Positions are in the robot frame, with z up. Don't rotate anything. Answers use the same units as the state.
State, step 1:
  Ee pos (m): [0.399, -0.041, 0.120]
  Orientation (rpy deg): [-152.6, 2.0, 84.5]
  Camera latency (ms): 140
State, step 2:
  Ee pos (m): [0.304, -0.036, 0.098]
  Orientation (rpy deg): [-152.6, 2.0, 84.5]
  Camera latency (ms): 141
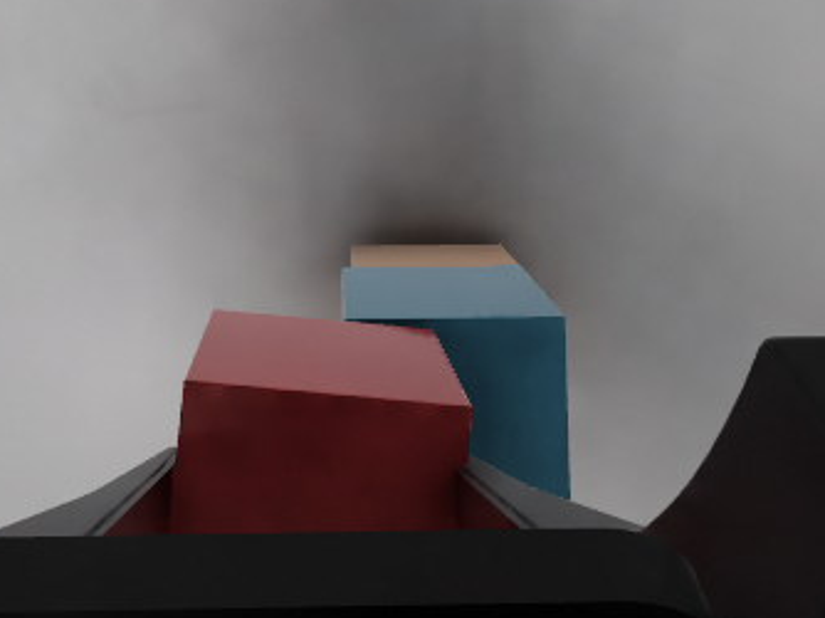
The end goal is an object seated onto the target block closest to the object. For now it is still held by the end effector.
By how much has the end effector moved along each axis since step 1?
[-0.095, 0.005, -0.022]
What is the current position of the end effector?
[0.304, -0.036, 0.098]
